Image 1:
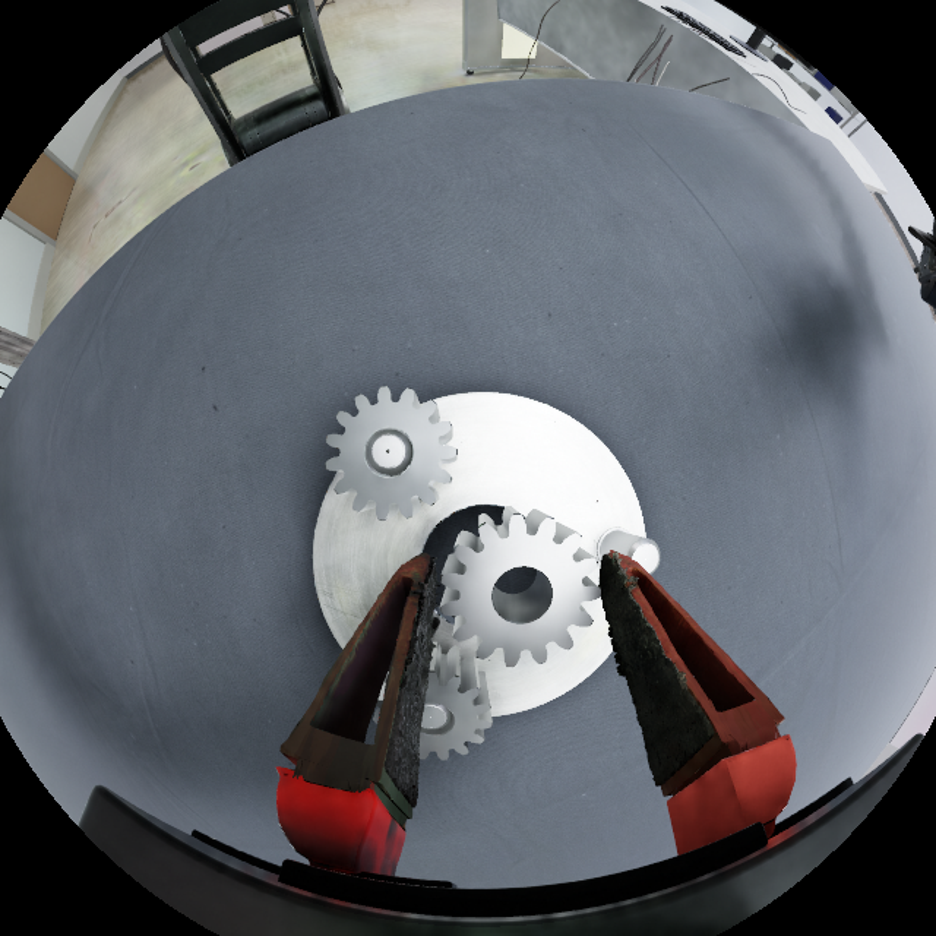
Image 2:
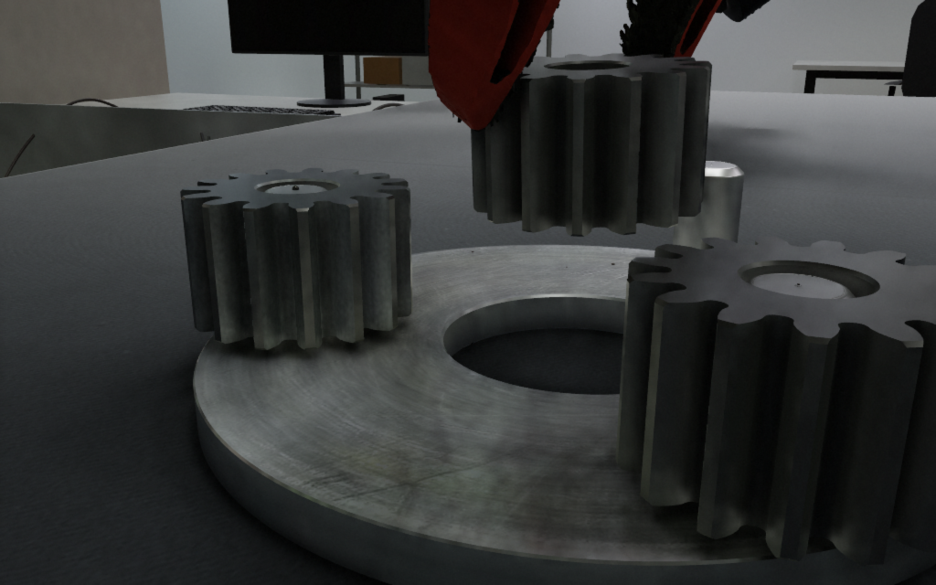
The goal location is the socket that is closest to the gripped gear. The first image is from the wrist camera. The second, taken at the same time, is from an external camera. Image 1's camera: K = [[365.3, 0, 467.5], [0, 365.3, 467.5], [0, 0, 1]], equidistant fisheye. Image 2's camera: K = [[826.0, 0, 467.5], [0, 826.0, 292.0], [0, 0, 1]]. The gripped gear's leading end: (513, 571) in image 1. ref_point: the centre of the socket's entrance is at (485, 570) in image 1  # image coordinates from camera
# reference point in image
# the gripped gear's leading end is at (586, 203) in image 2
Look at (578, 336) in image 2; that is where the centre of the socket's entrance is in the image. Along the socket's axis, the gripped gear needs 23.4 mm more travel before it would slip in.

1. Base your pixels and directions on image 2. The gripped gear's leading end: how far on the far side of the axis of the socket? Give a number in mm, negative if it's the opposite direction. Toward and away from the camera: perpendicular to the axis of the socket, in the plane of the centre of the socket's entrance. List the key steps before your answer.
Image 2: leading end at (586, 203), socket at (578, 336)
Image 1: leading end at (513, 571), socket at (485, 570)
Let g be the gap along the axis, d the offset away from image 2's camera, and s the offset to the right in image 2
s ≈ 0.3 mm
In image 2 it looks 25.0 mm out along the axis: 0.94 g + 0.35 d = 25.0
In image 1 it looks 8.2 mm across the axis (right is positive): 0.95 d + 0.32 s = 8.2
Solving: g = 23.4 mm, d = 8.5 mm
Final answer: 8.5
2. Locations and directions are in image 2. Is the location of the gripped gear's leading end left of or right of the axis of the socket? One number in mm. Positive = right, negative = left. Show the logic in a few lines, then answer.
Leading end at (586, 203), socket at (578, 336)
Gap along the axis ≈ 23.4 mm
Pushed straight in, it lands at (580, 321)
Its miss has a component of 1.6 px right
Scale that way ≈ 5.27 px/mm
Offset = 1.6 / 5.27 = 0.3 mm
Final answer: 0.3
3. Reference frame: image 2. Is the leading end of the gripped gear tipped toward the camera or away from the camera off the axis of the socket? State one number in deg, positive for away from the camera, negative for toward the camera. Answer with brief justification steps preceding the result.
If it were straight, the gripped gear would be seen about 78° from end-on
It's seen about 75° from end-on
Its tail end leans 78 - 75 = 3° toward the camera, so its leading end points away from the camera
Final answer: 3
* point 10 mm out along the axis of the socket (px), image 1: (488, 577)
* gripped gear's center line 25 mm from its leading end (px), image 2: (588, 66)
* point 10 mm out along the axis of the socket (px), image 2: (580, 285)
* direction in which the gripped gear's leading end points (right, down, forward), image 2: [0.04, 0.93, 0.36]
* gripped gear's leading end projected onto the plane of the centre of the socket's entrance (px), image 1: (503, 557)
